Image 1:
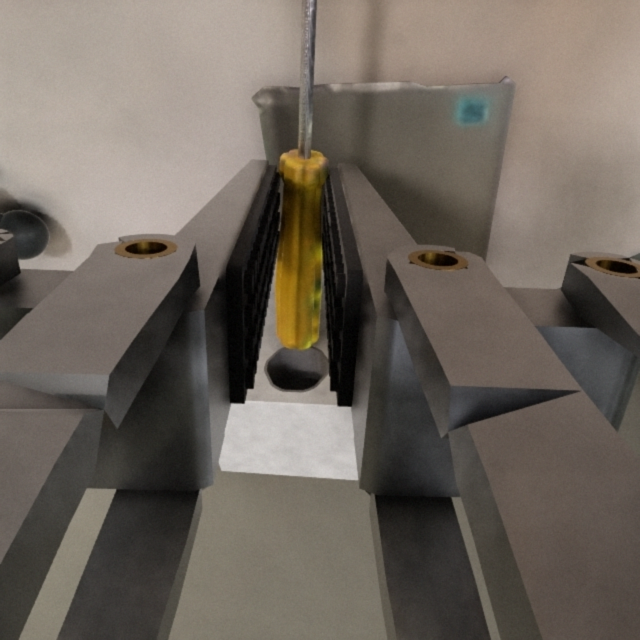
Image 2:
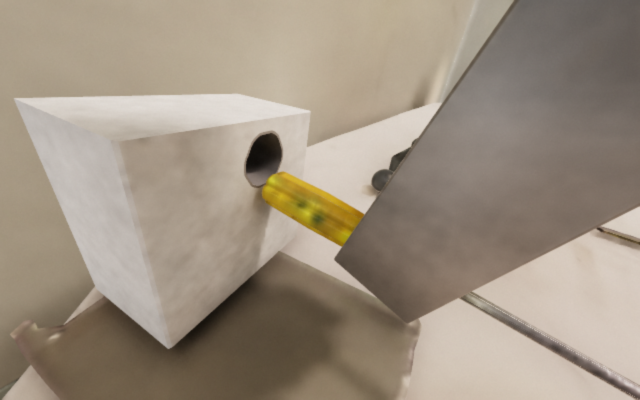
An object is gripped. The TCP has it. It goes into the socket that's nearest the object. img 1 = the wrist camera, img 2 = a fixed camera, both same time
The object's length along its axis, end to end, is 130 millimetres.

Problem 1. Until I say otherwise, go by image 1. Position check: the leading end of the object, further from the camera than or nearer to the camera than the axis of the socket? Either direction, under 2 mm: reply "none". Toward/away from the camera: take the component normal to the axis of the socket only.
further
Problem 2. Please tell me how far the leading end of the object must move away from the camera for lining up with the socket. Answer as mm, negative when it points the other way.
-9
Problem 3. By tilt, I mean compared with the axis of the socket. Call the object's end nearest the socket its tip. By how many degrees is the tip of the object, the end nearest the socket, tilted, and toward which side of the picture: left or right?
7° to the left
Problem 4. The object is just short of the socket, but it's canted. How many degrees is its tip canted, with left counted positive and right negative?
+7°
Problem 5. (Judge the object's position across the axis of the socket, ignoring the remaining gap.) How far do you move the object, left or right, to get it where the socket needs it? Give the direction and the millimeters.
1 mm left
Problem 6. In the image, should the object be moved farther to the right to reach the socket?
No
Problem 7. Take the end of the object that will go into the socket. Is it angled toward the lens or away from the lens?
Toward the lens
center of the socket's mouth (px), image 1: (297, 366)
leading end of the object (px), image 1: (297, 339)
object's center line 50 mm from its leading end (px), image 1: (302, 186)
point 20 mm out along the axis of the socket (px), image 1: (289, 316)
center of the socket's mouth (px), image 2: (265, 161)
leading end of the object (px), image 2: (272, 186)
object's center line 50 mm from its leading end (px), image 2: (412, 265)
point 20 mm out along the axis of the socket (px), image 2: (319, 179)
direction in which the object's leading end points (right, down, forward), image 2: [-0.81, -0.43, 0.40]
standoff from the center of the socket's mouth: 2 mm
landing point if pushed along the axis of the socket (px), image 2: (266, 184)
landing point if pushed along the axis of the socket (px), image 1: (298, 345)
